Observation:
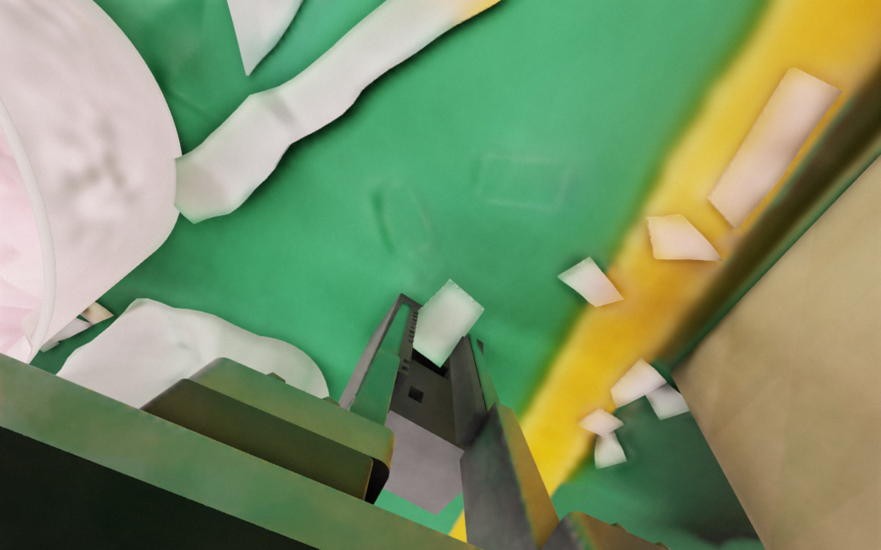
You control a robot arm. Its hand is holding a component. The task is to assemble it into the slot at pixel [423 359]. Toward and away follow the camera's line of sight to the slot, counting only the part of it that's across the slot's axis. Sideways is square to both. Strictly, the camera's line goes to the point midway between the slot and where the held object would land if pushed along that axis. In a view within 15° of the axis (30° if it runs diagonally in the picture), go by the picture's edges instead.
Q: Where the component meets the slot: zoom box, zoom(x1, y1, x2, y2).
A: zoom(320, 260, 480, 420)
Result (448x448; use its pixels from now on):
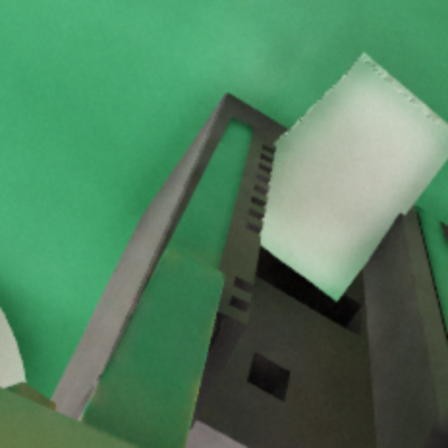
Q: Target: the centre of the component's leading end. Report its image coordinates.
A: (278, 251)
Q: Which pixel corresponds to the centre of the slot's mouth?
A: (290, 278)
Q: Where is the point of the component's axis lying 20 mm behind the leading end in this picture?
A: (354, 166)
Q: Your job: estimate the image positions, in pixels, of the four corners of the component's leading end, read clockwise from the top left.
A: (222, 200), (340, 291), (335, 303), (215, 211)
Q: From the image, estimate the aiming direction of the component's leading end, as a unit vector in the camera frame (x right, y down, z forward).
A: [-0.57, 0.71, 0.42]
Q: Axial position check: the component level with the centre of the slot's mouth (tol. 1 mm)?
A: No
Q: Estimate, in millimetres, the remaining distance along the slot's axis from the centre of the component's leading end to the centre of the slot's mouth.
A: 9.5 mm
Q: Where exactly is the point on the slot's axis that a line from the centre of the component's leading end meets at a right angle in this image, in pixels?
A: (321, 239)
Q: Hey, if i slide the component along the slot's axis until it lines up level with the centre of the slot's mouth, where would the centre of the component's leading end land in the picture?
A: (247, 292)
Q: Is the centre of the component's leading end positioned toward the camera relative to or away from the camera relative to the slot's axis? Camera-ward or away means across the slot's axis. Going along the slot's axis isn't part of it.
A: Toward
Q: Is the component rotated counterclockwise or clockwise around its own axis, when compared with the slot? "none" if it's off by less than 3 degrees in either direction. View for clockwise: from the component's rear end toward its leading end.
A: Clockwise
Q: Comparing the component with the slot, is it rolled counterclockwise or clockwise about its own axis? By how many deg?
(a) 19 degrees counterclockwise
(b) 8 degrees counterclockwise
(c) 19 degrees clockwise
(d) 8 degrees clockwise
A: d
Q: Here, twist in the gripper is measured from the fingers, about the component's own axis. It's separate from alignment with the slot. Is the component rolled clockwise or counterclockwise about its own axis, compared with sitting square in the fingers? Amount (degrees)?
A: 8 degrees clockwise
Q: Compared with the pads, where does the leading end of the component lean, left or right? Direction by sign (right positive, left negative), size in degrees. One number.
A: -9
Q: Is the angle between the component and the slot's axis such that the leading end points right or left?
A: Left
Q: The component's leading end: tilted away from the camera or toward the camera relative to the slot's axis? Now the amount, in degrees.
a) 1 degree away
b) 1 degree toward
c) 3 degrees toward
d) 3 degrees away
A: d
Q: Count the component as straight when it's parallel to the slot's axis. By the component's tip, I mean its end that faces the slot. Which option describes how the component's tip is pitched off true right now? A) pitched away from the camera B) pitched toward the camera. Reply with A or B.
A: A
